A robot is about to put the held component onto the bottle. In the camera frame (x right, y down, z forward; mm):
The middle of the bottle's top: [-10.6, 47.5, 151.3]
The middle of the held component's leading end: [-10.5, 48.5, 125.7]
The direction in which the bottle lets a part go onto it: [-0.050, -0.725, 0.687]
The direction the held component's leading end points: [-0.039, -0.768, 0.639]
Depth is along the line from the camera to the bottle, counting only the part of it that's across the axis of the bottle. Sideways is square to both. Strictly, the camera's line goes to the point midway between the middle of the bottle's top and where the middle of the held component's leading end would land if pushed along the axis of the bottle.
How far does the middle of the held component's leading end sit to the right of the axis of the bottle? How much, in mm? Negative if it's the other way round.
-1.8

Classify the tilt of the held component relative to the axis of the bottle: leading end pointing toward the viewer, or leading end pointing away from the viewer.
toward

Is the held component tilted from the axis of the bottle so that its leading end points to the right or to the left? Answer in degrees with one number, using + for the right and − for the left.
0

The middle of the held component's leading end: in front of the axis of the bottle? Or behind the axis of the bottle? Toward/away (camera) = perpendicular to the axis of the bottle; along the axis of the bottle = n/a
in front
